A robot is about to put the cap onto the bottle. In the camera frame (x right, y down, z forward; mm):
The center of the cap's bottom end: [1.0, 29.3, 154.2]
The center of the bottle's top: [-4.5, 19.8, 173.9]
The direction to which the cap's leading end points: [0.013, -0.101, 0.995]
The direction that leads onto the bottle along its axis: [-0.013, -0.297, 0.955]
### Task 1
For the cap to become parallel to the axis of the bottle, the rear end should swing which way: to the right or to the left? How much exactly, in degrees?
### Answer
1° right
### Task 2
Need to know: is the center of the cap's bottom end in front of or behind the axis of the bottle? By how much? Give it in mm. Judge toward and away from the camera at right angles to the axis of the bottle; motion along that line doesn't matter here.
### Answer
3.2 mm behind
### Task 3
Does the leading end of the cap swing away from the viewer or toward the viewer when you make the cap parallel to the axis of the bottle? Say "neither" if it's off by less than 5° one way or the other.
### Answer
toward
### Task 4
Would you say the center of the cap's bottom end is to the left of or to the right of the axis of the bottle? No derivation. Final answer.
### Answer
right
